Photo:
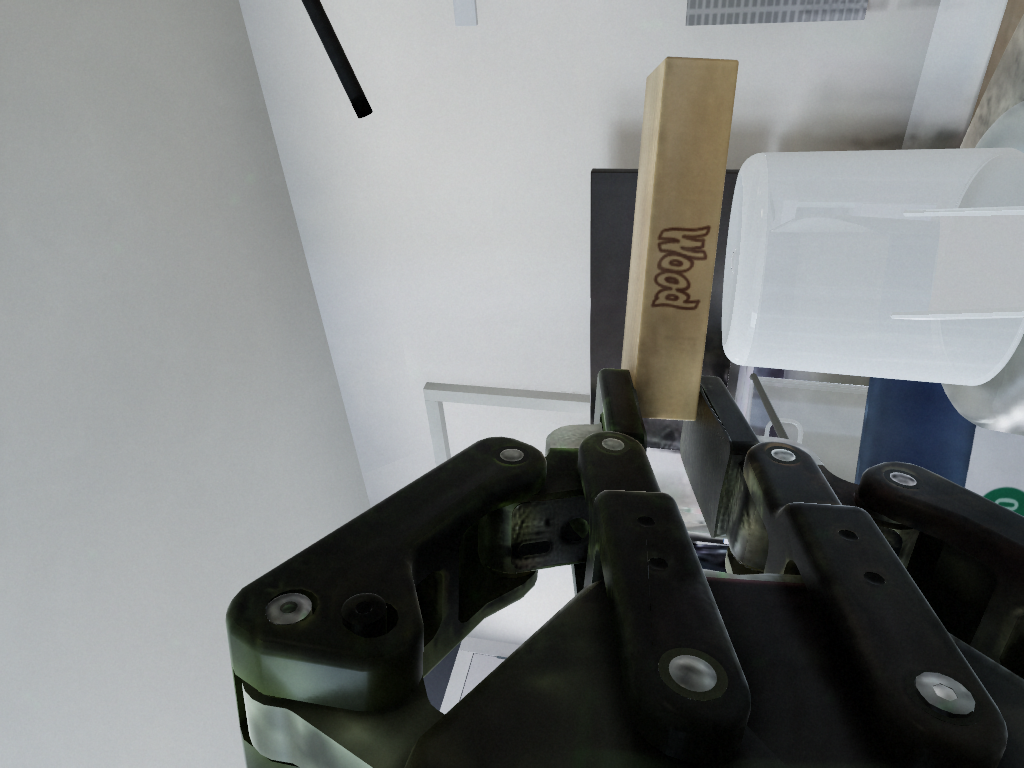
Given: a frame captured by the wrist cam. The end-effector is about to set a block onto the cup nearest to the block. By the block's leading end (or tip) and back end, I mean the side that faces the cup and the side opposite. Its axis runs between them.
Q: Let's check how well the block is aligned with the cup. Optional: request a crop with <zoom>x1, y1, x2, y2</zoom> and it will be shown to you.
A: <zoom>400, 0, 930, 530</zoom>
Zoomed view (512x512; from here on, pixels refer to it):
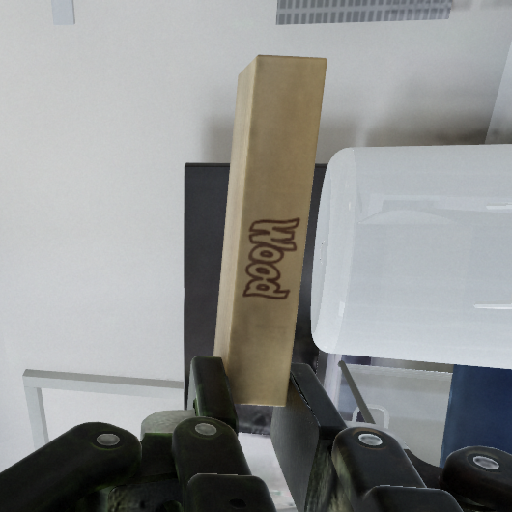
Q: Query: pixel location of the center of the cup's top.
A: (320, 252)
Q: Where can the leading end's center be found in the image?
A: (292, 239)
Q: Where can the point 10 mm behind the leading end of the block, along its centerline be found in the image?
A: (249, 237)
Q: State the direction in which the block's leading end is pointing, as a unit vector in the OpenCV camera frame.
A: [1.00, 0.05, -0.02]
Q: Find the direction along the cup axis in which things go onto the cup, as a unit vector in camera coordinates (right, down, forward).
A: [0.97, 0.08, -0.21]
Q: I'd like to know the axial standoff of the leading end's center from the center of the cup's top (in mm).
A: 6
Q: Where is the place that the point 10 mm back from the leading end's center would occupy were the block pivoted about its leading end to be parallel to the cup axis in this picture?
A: (249, 238)
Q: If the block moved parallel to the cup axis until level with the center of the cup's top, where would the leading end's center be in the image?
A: (318, 240)
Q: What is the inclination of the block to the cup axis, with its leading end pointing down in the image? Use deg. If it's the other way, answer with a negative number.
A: 0.7
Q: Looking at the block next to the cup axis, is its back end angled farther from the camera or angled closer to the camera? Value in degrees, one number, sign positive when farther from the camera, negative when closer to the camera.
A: -11.4
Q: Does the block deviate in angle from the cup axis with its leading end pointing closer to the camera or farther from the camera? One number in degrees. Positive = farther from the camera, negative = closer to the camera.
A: 11.4
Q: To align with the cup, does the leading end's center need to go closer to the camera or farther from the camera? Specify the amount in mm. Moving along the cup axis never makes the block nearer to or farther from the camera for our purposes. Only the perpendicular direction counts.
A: Can't tell exactly from this view: probably between 11 mm closer and 1 mm farther. A closer look or another angle would help.
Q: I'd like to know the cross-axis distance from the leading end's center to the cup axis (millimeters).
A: 7
